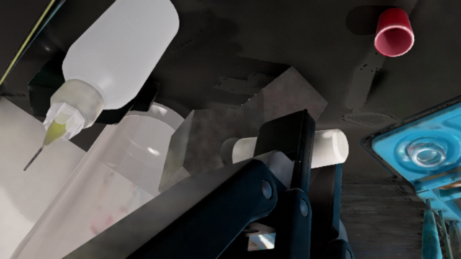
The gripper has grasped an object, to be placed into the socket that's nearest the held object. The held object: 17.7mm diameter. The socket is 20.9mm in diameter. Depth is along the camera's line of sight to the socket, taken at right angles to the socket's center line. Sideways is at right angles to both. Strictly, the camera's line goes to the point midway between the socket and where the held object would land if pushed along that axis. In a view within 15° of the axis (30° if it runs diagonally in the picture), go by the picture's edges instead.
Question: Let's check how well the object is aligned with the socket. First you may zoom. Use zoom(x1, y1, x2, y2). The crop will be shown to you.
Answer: zoom(160, 30, 360, 230)
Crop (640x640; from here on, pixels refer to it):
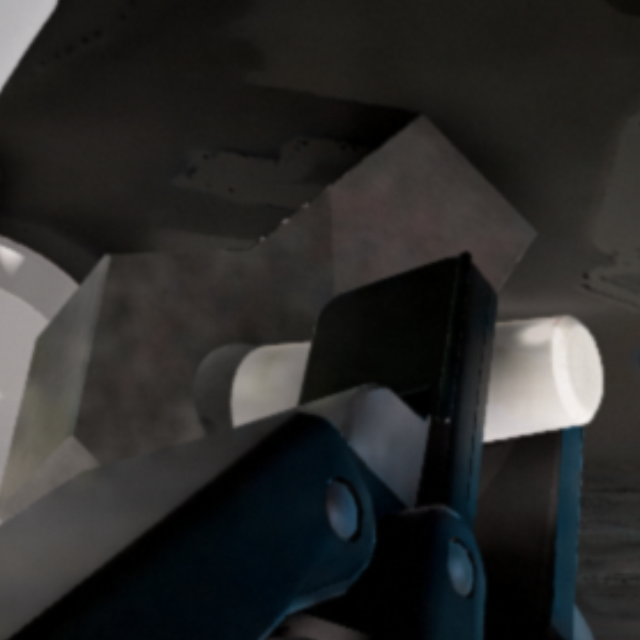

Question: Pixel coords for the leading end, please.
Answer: (271, 412)

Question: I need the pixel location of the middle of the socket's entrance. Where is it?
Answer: (259, 410)

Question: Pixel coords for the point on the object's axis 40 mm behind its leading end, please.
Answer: (547, 374)

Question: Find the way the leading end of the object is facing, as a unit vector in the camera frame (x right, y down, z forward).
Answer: [-0.77, 0.16, 0.62]

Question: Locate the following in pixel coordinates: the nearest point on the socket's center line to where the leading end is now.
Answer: (275, 396)

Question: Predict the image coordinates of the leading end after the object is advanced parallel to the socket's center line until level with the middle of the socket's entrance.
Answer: (254, 426)

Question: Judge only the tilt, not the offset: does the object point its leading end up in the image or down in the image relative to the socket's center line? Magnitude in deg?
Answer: up, 25°

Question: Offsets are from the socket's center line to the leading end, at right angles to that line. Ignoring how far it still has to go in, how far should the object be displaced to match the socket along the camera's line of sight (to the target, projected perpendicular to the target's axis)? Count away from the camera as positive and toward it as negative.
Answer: +3 mm

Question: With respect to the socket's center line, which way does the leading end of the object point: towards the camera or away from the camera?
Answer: towards

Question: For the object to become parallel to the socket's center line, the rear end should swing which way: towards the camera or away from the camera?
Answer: towards
